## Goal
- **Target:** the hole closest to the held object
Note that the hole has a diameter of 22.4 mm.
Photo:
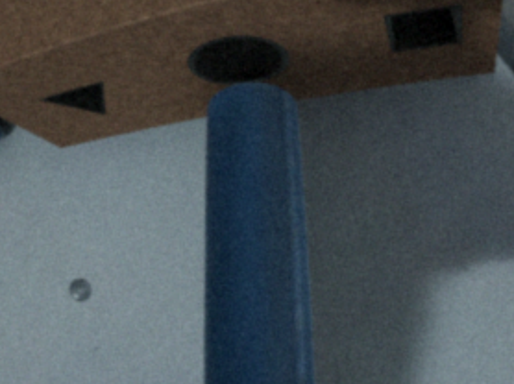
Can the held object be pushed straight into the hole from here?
Not yet. Tilt the held object's back end 12° to the far side, pivoting on its leading end. Shift the held object 2.7 mm left and 1.8 mm to the far side. Then push it straight in.
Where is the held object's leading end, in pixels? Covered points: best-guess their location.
(252, 109)
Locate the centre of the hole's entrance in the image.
(238, 62)
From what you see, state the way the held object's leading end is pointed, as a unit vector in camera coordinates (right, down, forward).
[-0.01, -0.92, 0.38]
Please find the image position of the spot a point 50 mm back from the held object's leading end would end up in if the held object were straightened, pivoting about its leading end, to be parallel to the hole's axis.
(263, 321)
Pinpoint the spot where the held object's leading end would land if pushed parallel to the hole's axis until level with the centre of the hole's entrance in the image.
(249, 58)
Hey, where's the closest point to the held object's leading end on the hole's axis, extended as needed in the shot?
(241, 113)
